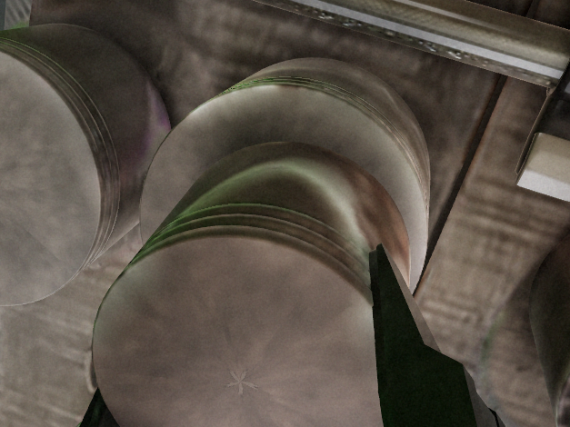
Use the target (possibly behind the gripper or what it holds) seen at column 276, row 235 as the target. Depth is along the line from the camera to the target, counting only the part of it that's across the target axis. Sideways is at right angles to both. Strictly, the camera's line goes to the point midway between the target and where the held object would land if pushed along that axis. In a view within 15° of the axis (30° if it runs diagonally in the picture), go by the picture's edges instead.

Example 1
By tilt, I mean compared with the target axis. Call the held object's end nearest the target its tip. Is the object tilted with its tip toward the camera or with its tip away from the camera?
It's tilted 4° with its tip toward the camera.
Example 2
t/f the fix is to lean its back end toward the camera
true
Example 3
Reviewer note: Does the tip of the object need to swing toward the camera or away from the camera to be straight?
The tip needs to swing 4° away from the camera.
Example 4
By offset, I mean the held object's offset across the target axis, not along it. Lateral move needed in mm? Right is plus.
-5.3 mm
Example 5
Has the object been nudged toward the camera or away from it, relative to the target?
Toward it
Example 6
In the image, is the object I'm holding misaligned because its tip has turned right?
No
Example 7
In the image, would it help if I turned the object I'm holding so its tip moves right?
Yes
